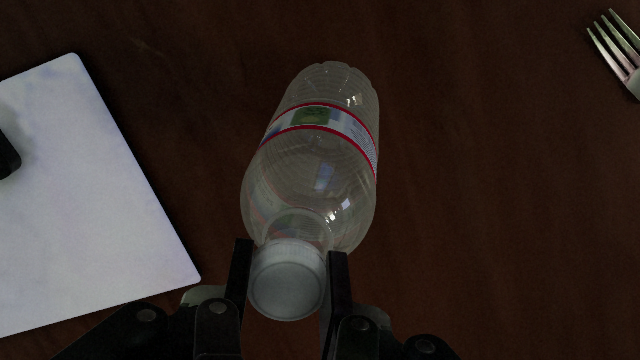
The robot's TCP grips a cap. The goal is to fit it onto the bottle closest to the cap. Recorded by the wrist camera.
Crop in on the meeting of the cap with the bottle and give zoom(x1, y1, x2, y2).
zoom(220, 180, 390, 350)
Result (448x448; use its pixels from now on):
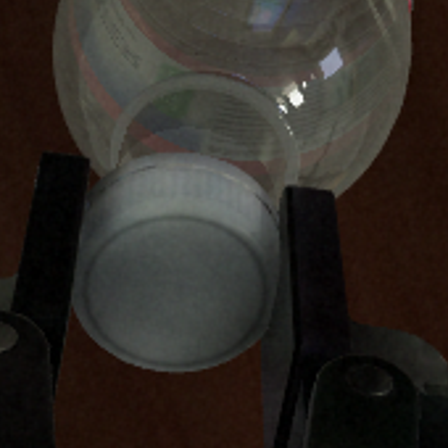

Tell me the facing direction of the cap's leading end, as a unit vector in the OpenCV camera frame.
[-0.03, -0.43, 0.90]

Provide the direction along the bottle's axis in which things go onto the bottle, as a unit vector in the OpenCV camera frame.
[0.10, -0.43, 0.90]

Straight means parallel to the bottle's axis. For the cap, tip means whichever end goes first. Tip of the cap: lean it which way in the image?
Right

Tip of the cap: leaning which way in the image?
Left

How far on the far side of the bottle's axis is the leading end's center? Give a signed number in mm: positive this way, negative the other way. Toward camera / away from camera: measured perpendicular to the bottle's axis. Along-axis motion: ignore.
-4.1

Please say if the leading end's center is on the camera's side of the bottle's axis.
yes

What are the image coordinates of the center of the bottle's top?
(193, 198)

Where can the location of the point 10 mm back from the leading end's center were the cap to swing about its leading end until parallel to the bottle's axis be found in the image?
(166, 284)

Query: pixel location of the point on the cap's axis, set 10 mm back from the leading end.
(176, 284)

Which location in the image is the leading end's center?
(177, 240)

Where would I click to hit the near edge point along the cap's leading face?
(200, 152)

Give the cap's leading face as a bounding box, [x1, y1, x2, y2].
[72, 150, 282, 325]
